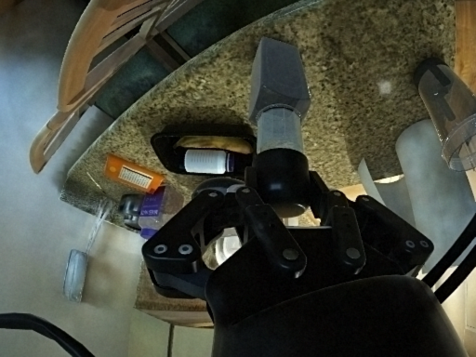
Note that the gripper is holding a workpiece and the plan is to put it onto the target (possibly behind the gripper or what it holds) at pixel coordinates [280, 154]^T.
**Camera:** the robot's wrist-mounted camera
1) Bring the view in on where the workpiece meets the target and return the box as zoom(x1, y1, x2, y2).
zoom(230, 110, 340, 220)
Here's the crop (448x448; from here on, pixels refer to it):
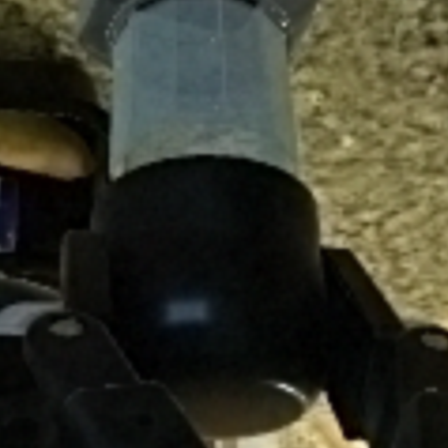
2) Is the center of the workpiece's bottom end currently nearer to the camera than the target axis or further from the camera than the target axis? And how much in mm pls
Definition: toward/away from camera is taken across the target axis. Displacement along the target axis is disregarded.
0.4 mm nearer
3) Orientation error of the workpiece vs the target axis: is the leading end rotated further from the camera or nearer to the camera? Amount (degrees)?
3° nearer
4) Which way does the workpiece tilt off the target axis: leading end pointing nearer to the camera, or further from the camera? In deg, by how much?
3° nearer
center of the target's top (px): (205, 180)
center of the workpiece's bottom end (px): (205, 219)
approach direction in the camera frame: [0.09, -0.87, 0.48]
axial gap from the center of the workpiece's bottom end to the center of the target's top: 10.1 mm
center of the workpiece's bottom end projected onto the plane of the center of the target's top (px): (204, 179)
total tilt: 3°
